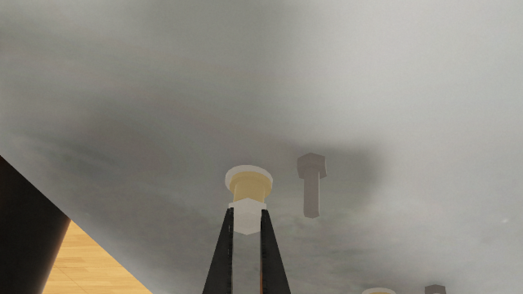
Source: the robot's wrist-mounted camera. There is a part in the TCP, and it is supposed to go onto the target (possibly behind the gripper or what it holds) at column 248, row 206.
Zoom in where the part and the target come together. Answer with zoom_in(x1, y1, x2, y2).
zoom_in(190, 140, 290, 240)
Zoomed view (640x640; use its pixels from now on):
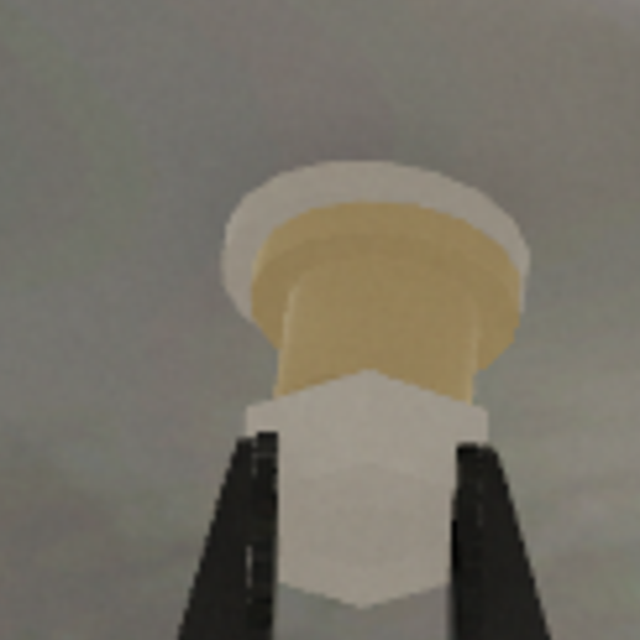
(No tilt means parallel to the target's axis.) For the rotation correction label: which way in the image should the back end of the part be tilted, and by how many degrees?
Left, 5°
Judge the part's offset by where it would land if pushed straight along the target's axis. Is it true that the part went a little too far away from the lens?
No
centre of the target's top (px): [370, 427]
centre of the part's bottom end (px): [365, 446]
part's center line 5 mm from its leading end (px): [365, 537]
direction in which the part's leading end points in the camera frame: [-0.01, -0.76, 0.65]
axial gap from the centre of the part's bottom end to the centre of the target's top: 4 mm
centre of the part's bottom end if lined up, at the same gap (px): [361, 502]
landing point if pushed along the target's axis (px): [374, 370]
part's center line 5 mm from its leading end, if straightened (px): [355, 537]
